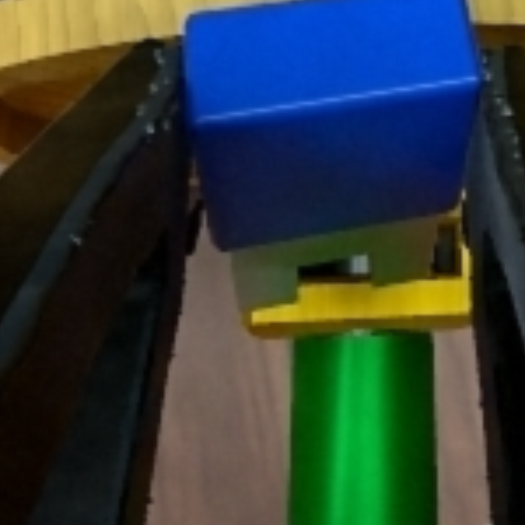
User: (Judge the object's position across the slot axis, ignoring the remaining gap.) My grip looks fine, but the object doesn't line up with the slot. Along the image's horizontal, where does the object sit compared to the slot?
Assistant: To the left of it.
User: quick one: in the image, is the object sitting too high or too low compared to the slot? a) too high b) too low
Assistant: b
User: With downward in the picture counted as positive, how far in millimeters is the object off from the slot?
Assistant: +4 mm
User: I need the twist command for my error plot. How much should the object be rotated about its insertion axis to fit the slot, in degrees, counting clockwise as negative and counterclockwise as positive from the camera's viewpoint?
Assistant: -7°
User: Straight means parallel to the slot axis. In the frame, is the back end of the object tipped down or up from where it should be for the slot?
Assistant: up
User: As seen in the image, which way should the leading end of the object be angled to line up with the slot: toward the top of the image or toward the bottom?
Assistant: top
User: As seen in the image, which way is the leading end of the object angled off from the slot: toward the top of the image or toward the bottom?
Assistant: bottom
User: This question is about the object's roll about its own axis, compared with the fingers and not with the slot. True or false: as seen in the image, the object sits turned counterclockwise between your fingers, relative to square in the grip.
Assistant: True
